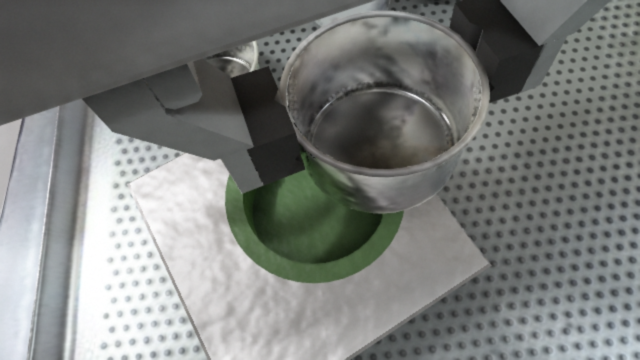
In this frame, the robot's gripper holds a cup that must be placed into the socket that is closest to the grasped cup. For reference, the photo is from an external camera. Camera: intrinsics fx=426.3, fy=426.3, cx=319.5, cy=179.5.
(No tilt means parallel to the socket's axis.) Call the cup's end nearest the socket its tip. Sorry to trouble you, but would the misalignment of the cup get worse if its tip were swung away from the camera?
No

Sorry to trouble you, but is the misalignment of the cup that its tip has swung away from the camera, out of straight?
No

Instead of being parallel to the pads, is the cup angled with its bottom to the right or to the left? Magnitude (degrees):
0°

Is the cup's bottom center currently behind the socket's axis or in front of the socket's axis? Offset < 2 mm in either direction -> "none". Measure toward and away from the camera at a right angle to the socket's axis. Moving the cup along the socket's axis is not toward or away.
Behind

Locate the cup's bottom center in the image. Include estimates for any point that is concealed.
(378, 145)

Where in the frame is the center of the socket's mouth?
(314, 191)

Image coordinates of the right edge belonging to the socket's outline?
(387, 193)

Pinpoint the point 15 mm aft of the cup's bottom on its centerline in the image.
(380, 109)

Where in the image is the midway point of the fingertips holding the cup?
(378, 119)

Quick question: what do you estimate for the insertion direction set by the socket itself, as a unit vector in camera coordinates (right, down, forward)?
[0.04, 0.37, 0.93]

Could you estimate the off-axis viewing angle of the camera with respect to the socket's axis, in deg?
21

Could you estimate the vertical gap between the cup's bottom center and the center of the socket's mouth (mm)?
17

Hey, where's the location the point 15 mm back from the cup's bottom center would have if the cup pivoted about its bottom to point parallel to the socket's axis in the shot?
(383, 115)

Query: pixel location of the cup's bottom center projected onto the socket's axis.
(310, 168)

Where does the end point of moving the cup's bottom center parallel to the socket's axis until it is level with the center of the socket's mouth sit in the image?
(373, 171)
